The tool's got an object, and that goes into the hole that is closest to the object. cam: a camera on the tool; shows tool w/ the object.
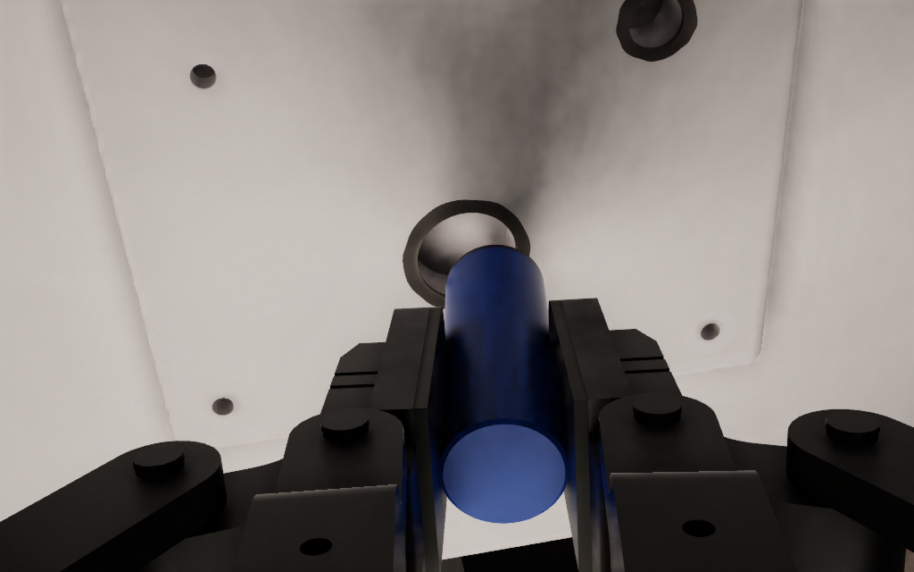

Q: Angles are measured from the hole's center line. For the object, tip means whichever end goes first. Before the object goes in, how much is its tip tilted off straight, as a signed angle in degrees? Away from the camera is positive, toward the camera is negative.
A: +8°

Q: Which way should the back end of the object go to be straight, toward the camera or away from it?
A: Away from the camera, by 8°.

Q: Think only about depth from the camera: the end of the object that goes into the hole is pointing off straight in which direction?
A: Away from the camera

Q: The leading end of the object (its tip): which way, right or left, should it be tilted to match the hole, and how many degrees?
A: Left, 8°

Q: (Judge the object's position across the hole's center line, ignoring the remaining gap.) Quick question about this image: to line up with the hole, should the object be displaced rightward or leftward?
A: It should be displaced leftward.

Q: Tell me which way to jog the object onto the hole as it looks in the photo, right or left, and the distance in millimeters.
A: Left, 2.5 millimeters
